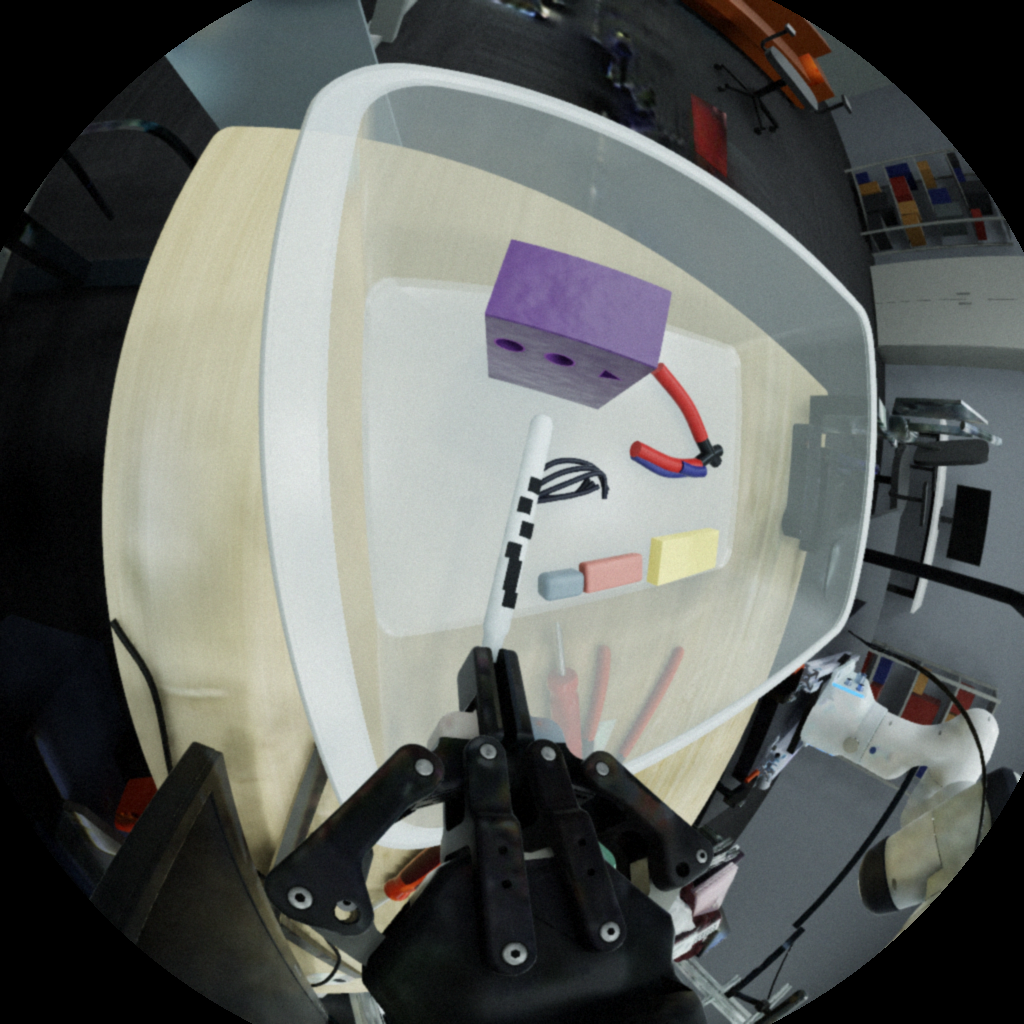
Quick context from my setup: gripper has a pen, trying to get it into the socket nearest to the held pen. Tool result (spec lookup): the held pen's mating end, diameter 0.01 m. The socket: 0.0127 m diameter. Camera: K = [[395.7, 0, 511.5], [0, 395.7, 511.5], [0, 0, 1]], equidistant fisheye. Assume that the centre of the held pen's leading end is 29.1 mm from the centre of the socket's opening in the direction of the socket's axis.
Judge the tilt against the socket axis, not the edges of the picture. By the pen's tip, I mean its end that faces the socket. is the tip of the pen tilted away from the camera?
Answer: yes
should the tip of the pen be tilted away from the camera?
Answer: no
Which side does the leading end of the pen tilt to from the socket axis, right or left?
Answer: Left
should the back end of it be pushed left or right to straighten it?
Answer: left
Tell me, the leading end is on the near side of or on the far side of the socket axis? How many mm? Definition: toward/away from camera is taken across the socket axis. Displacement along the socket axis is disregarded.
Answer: 2.3 mm to the near side
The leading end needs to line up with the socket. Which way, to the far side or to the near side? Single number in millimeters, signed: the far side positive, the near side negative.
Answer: 2.3
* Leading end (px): (542,419)
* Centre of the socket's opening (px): (559,359)
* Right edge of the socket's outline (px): (573,363)
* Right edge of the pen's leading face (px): (552,421)
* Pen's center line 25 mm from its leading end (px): (530,472)
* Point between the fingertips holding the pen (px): (486,661)
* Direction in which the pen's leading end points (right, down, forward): [0.22, -0.94, 0.26]
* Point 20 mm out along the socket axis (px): (548,400)
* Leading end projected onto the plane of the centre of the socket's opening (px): (559,358)
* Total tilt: 18.4°
